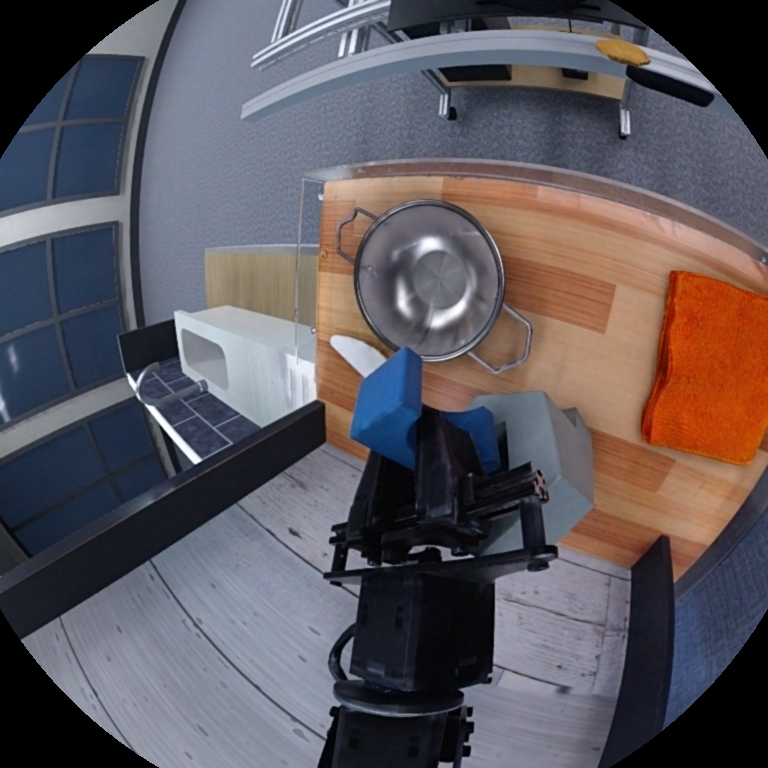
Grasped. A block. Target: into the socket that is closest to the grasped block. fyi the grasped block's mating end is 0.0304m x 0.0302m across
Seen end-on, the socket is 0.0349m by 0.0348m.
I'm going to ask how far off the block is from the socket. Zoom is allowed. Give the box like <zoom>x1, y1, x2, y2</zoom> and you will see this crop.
<zoom>320, 350, 550, 580</zoom>
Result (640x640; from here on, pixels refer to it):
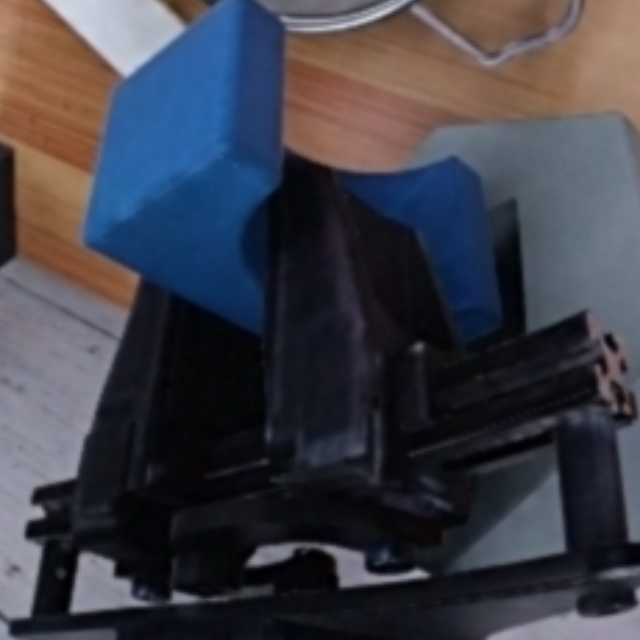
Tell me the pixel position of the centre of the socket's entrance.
(440, 314)
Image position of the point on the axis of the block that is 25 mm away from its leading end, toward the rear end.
(329, 220)
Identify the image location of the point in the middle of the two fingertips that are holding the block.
(274, 212)
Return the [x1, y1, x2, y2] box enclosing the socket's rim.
[359, 195, 530, 430]
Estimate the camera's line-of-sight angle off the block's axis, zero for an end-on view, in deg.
44
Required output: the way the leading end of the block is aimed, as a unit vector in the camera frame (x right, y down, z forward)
[0.75, 0.51, 0.43]
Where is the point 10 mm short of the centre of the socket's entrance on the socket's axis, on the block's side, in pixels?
(404, 289)
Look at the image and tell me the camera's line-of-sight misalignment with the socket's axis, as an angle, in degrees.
48
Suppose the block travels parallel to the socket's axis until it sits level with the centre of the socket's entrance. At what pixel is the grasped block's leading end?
(441, 295)
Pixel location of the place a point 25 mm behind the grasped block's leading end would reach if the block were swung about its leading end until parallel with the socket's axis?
(323, 211)
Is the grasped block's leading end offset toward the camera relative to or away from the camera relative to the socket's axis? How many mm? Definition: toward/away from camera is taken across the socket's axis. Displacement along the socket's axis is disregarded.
2.8 mm away
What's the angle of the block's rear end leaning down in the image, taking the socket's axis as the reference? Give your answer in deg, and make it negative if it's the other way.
2
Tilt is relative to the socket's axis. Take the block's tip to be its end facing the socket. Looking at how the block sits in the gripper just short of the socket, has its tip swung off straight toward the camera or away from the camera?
Its tip has swung 6° away from the camera.
